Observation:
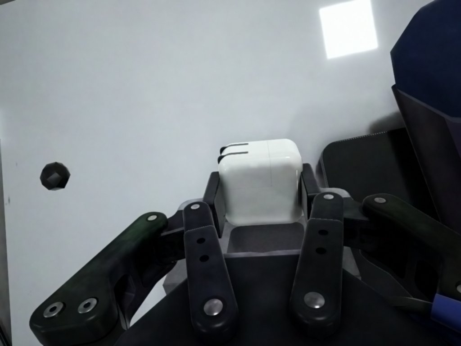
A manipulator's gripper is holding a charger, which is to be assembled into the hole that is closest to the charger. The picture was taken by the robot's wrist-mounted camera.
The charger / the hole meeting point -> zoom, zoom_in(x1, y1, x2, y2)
zoom_in(170, 120, 350, 300)
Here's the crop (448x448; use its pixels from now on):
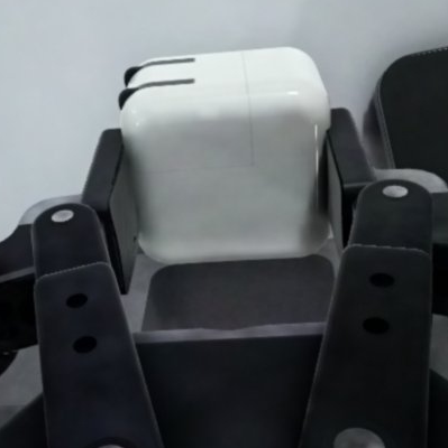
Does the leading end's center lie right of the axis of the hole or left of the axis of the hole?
Right
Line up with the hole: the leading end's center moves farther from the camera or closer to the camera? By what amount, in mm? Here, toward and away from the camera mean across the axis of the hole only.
Closer, 9.1 mm
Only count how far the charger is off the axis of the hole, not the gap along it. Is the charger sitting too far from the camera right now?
Yes
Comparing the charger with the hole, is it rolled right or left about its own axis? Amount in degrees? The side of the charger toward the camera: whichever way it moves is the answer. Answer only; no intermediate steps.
Right, 3°
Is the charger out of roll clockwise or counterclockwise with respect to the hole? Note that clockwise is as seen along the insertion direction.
Counterclockwise
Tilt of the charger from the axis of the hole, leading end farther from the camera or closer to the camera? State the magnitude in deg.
Farther, 1°
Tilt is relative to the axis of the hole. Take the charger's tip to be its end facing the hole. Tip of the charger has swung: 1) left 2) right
1
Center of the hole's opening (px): (239, 297)
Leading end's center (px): (233, 234)
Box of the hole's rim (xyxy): [137, 252, 345, 347]
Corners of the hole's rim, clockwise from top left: (153, 266), (330, 252), (345, 335), (137, 347)
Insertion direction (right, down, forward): [0.19, 0.89, 0.42]
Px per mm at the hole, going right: 4.1
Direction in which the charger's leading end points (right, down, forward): [0.12, 0.89, 0.45]
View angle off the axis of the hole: 51°
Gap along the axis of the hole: 12.4 mm
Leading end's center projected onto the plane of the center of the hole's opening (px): (239, 273)
